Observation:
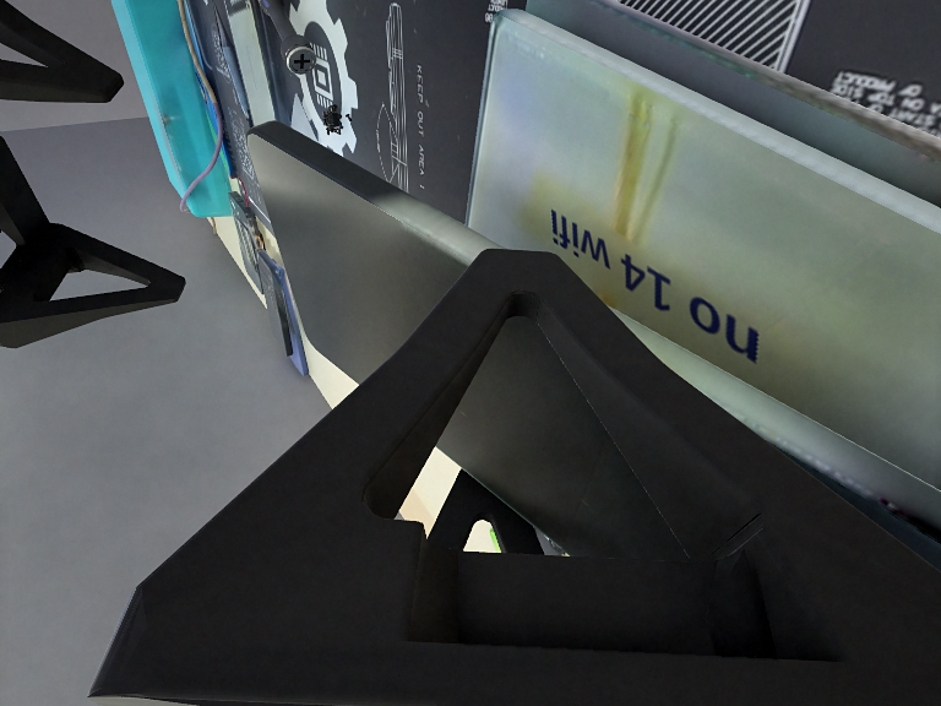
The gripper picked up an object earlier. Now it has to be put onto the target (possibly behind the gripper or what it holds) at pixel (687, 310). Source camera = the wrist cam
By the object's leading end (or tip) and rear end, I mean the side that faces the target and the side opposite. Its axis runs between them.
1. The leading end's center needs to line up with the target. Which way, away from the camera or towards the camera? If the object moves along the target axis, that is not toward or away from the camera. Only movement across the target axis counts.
towards
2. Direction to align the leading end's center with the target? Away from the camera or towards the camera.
towards
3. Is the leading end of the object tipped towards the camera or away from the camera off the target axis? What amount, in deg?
away, 4°
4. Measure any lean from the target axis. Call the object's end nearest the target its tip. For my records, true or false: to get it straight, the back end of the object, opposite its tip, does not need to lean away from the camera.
False
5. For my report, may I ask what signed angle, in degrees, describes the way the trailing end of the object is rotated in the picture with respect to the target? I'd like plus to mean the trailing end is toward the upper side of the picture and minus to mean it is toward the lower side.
-16°
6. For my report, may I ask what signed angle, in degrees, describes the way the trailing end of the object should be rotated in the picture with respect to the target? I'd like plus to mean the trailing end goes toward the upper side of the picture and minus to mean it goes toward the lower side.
+16°
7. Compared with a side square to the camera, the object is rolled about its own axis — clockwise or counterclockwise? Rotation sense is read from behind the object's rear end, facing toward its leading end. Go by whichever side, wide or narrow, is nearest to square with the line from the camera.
counterclockwise
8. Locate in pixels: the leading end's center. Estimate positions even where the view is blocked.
(510, 384)
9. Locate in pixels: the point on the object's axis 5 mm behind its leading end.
(497, 396)
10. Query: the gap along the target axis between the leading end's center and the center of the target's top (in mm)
28 mm
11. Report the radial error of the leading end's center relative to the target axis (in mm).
34 mm
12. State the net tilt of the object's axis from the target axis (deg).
17°
